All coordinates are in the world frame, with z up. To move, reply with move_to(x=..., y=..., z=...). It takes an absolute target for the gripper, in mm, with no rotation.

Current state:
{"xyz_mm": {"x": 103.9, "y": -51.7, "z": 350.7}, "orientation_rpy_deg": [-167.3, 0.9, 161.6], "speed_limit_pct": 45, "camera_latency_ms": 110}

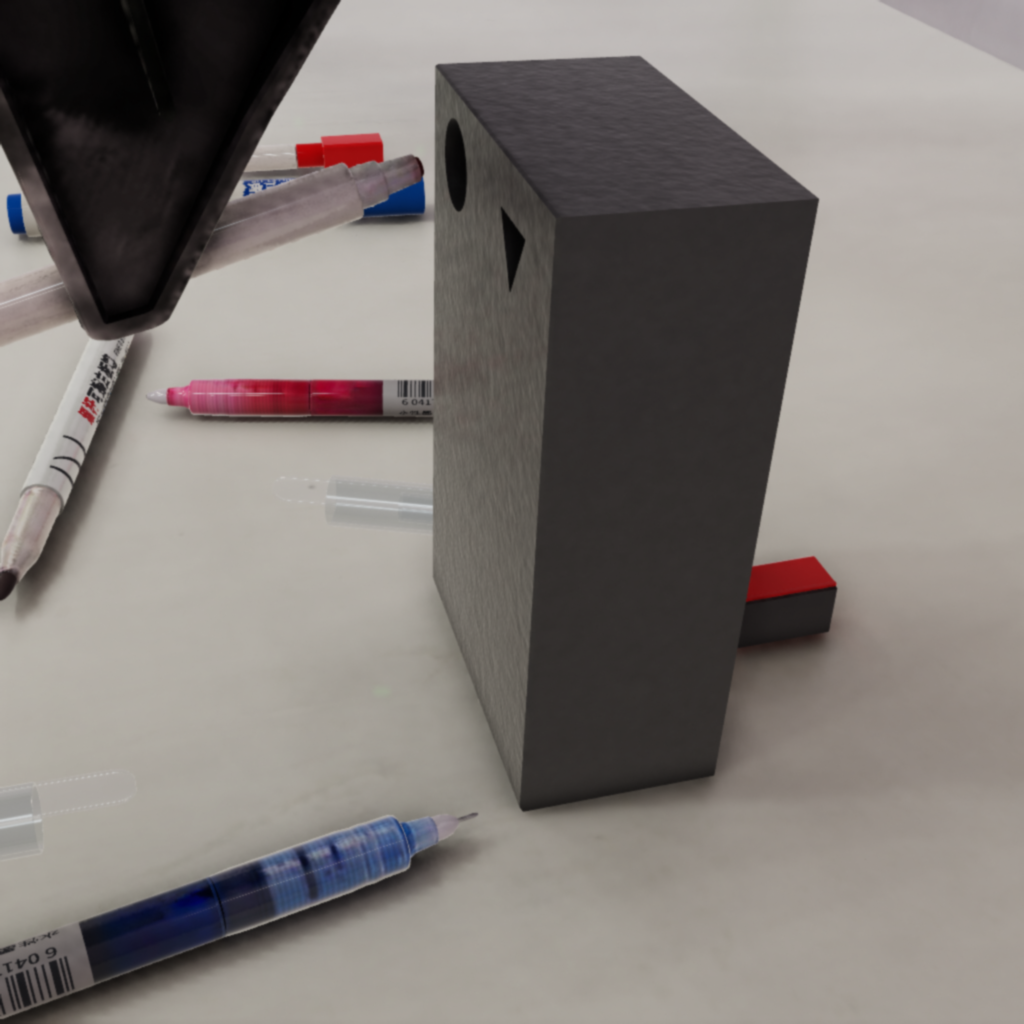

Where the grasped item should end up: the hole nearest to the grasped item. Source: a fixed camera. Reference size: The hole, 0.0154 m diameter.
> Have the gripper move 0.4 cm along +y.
move_to(x=103.9, y=-47.7, z=350.7)
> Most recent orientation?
[-167.3, 0.9, 161.6]
